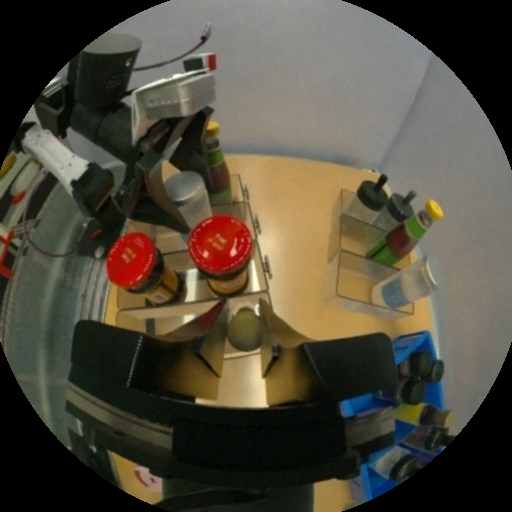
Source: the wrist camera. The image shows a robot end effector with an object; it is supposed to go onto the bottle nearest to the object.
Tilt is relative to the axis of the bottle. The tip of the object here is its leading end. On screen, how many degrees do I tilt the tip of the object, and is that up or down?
14°, down
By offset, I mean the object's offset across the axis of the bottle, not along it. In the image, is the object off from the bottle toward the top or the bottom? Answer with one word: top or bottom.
bottom
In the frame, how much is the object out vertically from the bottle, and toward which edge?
13 mm, toward the bottom edge
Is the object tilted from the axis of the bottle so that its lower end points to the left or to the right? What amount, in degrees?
2 deg right
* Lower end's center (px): (247, 328)
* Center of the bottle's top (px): (245, 313)
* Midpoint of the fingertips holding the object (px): (247, 297)
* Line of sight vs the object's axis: 10 deg
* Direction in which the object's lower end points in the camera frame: [-0.02, 0.21, 0.98]
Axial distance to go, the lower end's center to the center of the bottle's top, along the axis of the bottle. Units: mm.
Hard to tell from nearly end-on: roughly 0 to 12 mm. A look from the side would help.
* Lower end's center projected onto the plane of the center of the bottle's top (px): (246, 329)
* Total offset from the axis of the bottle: 13 mm
